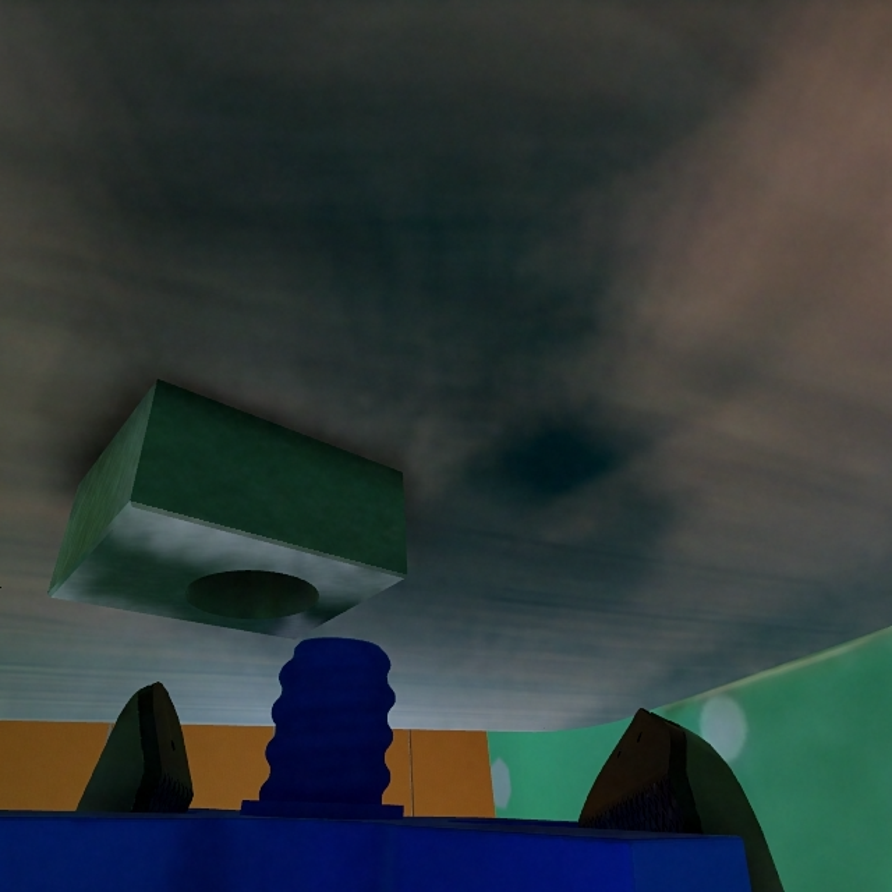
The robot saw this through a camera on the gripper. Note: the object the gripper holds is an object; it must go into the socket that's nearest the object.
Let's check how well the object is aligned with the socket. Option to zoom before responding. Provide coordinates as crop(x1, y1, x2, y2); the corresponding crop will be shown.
crop(80, 392, 580, 892)
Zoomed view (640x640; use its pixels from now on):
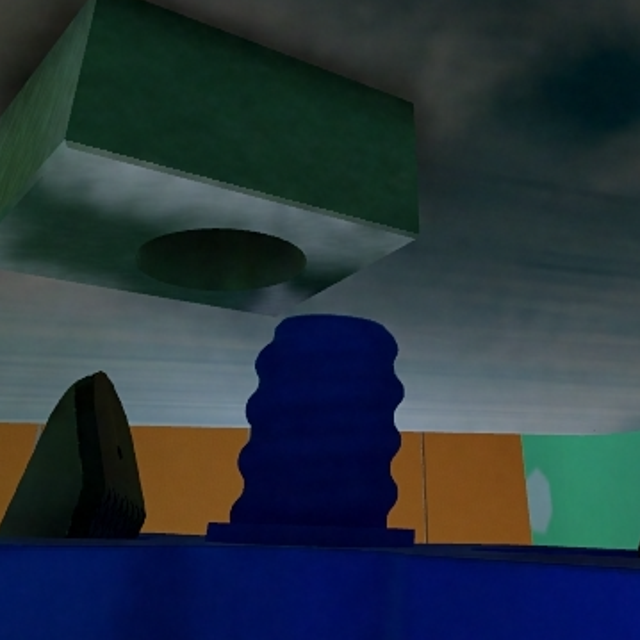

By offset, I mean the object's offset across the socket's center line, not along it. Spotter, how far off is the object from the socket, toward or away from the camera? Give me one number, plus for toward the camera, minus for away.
-11.5 mm

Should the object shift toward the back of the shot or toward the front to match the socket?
Toward the front

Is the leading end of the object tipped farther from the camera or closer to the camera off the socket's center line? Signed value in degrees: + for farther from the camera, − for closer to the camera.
-6

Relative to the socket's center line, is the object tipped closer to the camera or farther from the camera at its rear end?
Farther

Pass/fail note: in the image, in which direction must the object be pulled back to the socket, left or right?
Left
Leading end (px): (336, 326)
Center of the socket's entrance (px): (222, 262)
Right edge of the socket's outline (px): (306, 262)
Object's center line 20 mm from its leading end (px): (320, 474)
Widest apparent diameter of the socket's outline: 172 px
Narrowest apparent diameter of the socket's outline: 63 px
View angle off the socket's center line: 68°
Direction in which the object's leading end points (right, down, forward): [0.03, -0.87, 0.49]
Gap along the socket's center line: 5.4 mm
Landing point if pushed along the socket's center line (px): (336, 291)
